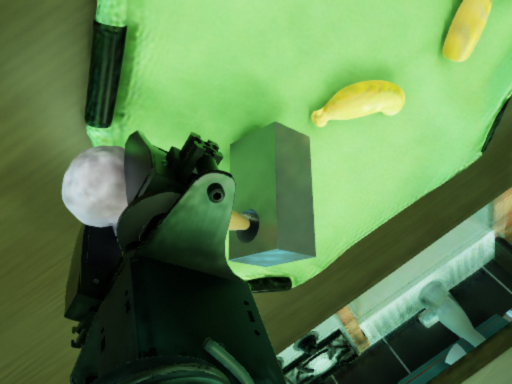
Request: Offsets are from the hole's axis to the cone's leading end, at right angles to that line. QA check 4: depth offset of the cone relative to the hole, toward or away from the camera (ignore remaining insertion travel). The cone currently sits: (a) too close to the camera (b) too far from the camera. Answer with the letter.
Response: a
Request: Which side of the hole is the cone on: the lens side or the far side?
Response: the lens side
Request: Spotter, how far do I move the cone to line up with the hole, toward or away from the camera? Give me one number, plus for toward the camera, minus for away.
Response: -3.6 mm
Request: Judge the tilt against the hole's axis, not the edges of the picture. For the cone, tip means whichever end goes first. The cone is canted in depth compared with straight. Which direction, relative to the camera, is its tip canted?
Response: Toward the camera
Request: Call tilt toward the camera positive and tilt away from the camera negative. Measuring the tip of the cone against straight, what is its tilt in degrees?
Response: +4°
